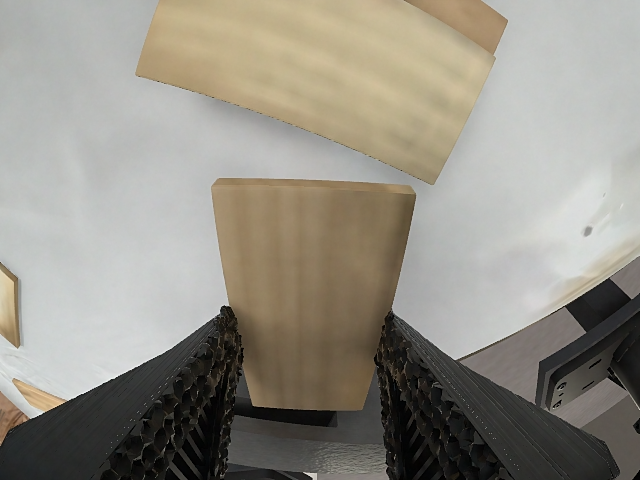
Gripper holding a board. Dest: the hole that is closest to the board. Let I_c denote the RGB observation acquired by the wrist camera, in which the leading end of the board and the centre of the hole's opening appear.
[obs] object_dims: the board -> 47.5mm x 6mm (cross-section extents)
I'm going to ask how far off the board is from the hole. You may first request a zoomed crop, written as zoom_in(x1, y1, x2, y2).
zoom_in(150, 140, 490, 480)
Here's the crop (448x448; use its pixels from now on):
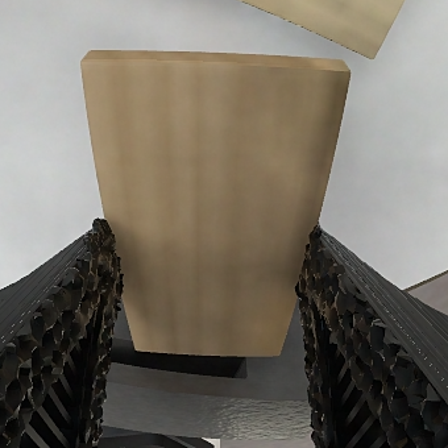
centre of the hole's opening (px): (173, 359)
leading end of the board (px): (207, 348)
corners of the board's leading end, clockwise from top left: (137, 336), (278, 341), (280, 357), (134, 351)
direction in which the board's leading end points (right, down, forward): [-0.04, 0.85, 0.53]

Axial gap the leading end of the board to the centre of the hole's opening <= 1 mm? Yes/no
no
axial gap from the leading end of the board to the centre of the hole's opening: 9.4 mm
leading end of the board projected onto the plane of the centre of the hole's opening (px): (202, 362)
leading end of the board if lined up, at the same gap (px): (177, 345)

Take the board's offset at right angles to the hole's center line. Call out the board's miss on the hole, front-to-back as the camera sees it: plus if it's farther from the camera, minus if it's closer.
+2.8 mm

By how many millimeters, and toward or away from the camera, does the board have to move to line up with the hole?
2.8 mm toward the camera.

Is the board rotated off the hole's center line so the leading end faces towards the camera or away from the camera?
away

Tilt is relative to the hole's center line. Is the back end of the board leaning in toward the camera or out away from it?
toward

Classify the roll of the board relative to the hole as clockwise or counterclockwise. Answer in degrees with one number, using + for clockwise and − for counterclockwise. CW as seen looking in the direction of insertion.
1

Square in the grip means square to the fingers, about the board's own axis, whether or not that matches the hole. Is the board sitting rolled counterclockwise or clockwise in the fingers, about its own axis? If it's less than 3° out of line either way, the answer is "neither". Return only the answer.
neither

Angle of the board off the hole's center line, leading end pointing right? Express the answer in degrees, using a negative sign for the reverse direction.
10
